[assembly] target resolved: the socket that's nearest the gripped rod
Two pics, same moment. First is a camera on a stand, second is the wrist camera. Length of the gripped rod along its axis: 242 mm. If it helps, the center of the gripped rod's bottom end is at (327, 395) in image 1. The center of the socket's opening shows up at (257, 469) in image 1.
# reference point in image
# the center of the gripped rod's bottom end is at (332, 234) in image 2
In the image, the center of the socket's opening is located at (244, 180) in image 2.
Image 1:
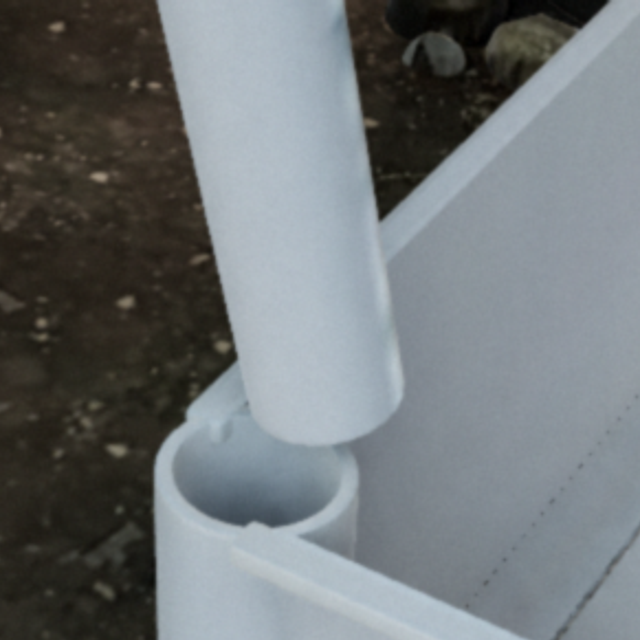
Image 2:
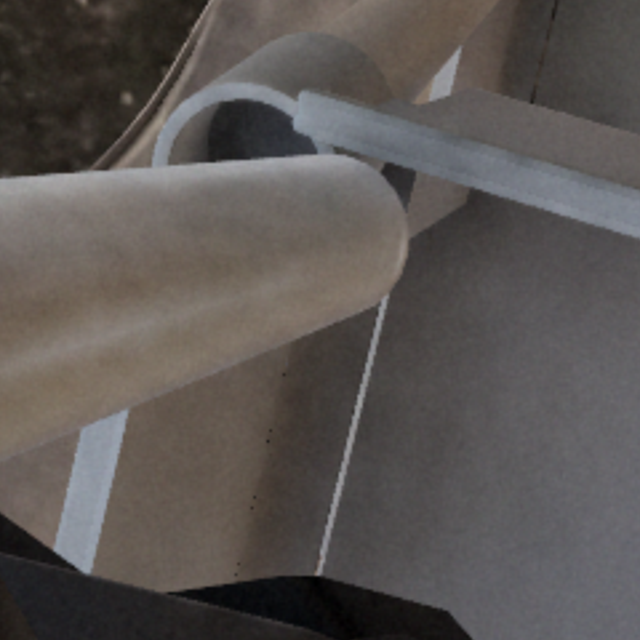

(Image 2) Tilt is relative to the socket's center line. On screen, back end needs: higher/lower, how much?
Lower, 10.6°

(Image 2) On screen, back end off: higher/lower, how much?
Higher, 10.6°

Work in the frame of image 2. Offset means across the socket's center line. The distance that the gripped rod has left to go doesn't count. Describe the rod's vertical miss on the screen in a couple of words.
Too far down

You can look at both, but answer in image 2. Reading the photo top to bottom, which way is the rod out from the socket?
Toward the bottom

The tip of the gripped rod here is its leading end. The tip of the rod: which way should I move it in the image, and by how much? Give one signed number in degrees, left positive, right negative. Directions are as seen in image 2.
2.9°

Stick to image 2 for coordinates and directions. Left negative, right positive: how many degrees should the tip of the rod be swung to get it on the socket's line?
-2.9°

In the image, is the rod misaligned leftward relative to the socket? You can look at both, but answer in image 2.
No
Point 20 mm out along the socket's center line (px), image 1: (261, 285)
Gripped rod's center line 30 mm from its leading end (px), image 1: (270, 104)
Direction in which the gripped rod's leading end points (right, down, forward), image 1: [0.08, 0.63, 0.77]
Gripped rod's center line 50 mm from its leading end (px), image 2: (149, 278)
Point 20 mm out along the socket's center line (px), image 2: (187, 234)
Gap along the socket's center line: 2.8 mm
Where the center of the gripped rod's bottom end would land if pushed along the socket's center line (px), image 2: (338, 226)
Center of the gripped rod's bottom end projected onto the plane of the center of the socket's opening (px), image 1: (325, 420)
